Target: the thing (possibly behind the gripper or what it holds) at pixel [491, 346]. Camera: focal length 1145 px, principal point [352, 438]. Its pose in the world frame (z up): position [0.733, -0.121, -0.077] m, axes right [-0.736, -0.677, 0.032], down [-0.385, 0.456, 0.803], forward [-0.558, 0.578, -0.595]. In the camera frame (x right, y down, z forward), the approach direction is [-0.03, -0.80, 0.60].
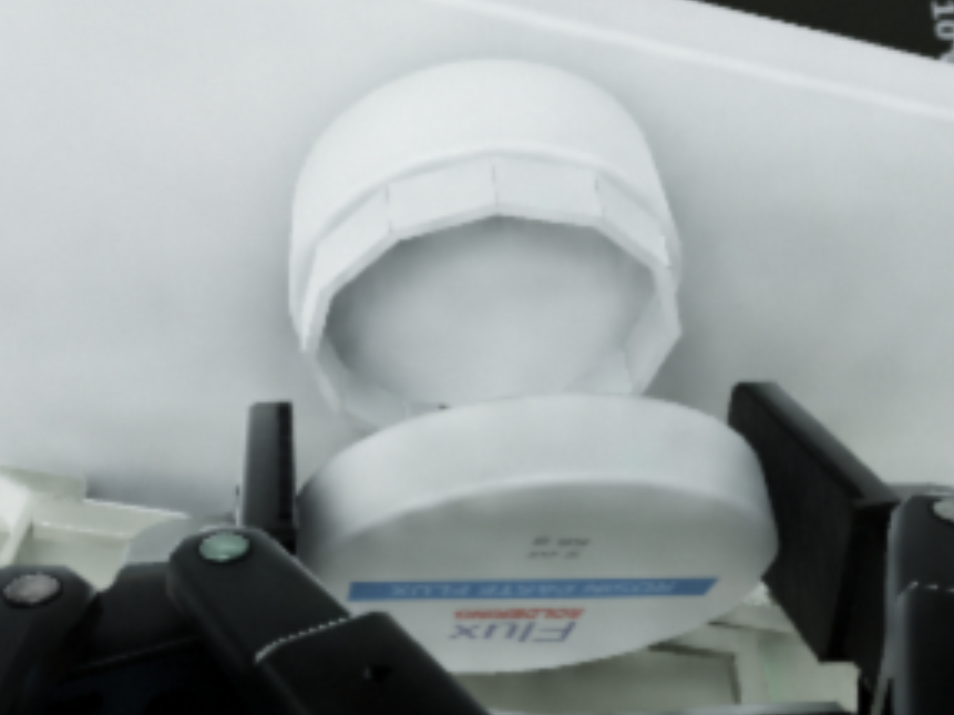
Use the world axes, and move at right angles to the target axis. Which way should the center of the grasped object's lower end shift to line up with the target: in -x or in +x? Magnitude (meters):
+x, 0.0010 m
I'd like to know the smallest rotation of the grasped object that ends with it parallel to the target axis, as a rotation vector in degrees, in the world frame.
[4, 6, 0]
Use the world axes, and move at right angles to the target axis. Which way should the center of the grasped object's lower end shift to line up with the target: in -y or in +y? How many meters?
+y, 0.0001 m
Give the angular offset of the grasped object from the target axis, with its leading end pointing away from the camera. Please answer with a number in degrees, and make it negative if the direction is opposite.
-6.7
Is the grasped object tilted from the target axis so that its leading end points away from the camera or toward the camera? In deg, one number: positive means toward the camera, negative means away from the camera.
6.7
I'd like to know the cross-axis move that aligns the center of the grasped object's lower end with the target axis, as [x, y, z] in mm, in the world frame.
[1.0, 0.1, 0.0]
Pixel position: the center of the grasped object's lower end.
[518, 510]
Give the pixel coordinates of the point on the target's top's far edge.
[506, 453]
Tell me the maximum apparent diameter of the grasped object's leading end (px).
474 px
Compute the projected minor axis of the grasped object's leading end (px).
205 px
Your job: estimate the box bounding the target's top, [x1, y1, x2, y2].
[305, 206, 680, 454]
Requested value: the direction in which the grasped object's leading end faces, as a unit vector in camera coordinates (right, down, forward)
[-0.06, -0.86, 0.50]
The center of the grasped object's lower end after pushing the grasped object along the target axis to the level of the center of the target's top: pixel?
[496, 348]
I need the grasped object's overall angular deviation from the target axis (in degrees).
6.7°
